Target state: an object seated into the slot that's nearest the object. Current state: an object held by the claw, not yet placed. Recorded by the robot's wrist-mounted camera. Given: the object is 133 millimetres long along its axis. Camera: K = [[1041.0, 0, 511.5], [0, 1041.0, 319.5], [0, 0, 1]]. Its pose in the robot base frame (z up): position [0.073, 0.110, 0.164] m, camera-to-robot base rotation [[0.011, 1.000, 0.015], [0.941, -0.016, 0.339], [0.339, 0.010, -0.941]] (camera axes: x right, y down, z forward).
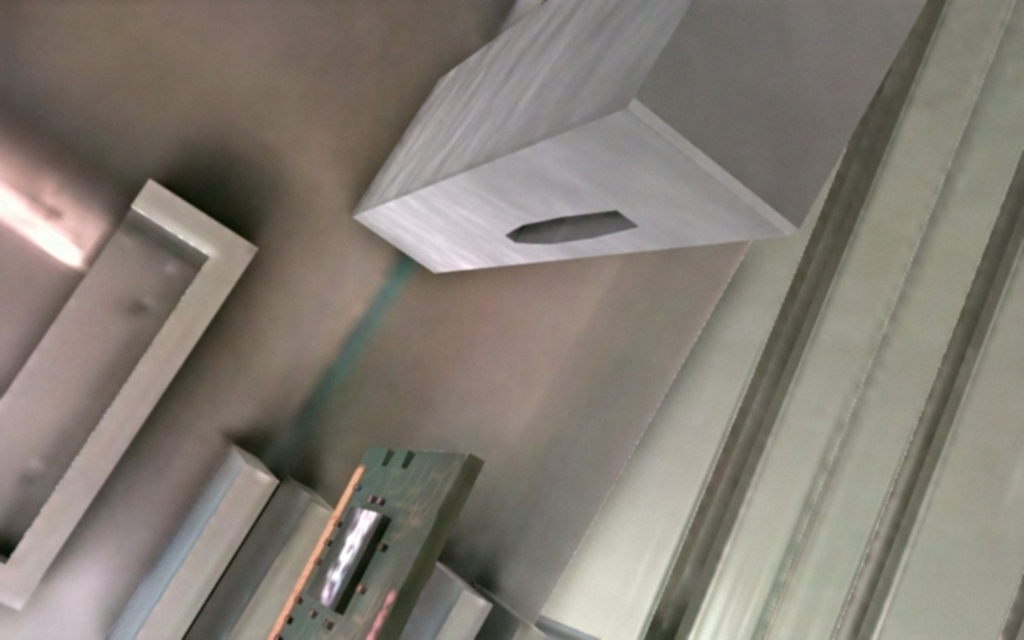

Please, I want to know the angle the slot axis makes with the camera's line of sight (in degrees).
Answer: 74°

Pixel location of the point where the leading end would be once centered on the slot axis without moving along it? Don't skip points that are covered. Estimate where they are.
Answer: [423, 456]

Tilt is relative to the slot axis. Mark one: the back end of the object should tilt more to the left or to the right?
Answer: left

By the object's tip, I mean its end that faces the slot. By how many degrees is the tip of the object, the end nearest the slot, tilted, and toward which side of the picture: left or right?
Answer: 4° to the left

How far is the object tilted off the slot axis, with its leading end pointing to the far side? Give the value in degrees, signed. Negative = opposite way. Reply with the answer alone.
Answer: +6

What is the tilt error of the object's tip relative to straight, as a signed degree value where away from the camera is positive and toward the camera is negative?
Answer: +6°

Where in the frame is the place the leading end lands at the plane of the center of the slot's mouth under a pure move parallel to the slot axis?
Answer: [561, 217]

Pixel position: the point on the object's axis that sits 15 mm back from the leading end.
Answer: [344, 597]

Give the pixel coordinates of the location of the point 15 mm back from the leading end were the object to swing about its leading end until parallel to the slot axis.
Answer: [334, 590]

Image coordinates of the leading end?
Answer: [418, 452]

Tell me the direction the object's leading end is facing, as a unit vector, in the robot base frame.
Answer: [-0.85, 0.51, -0.13]

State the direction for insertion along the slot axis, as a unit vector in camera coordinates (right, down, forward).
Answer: [0.51, -0.84, 0.17]

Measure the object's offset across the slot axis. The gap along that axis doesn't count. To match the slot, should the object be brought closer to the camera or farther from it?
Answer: Farther

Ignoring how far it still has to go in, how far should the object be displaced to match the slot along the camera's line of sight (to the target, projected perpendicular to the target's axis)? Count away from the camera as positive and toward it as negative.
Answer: +4 mm

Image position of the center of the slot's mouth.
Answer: [561, 230]

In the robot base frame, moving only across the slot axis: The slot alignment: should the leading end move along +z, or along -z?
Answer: -z

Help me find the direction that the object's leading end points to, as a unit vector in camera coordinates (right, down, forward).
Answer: [0.43, -0.86, 0.28]

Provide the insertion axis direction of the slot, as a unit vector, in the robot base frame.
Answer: [-0.83, 0.55, 0.00]
